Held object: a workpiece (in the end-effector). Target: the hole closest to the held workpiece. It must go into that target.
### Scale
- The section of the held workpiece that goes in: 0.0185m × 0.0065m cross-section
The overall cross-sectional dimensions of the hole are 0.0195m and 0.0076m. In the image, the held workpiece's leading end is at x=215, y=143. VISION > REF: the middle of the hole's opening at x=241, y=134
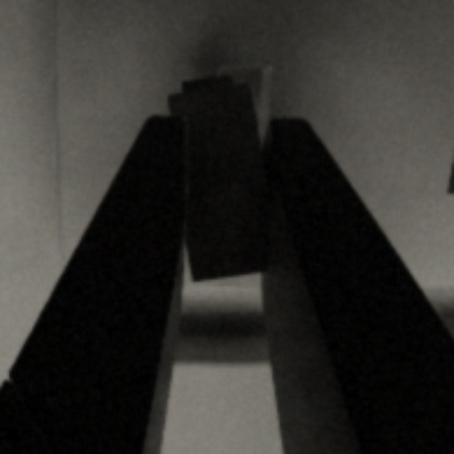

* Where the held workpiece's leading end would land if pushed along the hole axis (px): x=214, y=136
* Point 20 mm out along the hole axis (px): x=256, y=199
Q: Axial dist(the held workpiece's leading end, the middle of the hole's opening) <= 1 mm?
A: No
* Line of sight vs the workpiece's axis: 21°
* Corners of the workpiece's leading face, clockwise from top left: x=181, y=81, x=231, y=74, x=247, y=201, x=201, y=208
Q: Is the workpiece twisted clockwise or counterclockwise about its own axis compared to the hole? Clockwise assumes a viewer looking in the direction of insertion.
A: Counterclockwise
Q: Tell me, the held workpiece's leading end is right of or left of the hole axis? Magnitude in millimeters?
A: 3.6 mm left
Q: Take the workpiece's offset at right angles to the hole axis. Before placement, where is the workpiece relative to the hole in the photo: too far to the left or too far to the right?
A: It's too far to the left.
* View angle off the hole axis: 22°
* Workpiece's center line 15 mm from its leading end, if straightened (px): x=222, y=192
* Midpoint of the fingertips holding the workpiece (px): x=215, y=146
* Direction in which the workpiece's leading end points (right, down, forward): [-0.03, -0.28, 0.96]
